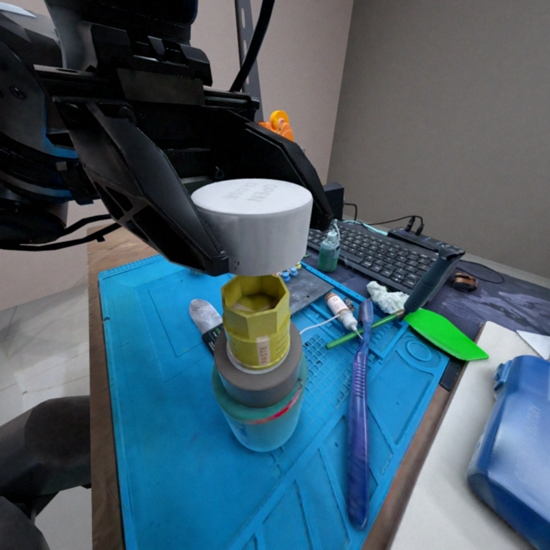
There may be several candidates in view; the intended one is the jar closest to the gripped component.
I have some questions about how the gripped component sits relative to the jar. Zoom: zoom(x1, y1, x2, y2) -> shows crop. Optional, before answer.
zoom(90, 150, 340, 400)
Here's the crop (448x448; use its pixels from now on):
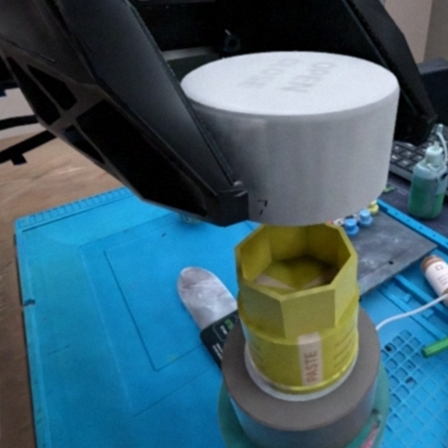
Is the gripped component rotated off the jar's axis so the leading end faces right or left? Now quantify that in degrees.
1° left
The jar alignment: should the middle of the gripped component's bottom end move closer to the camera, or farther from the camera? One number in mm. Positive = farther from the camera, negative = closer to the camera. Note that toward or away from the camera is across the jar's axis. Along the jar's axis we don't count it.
3.1
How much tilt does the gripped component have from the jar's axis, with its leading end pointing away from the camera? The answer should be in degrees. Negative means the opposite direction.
2
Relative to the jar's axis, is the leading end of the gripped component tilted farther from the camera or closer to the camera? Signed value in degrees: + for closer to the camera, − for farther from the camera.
-2
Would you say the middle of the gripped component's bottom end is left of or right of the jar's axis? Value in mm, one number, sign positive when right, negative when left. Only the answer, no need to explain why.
2.0
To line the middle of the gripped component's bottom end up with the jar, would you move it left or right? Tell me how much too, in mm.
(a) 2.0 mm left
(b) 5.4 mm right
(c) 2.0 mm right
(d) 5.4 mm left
a
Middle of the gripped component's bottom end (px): (297, 169)
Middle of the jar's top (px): (294, 251)
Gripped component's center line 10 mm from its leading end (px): (294, 119)
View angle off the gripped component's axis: 61°
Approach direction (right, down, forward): [0.01, 0.80, 0.60]
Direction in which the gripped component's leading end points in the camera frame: [-0.02, 0.78, 0.63]
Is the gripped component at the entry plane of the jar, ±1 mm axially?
No
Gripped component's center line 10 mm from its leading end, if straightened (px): (293, 118)
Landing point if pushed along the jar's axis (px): (304, 259)
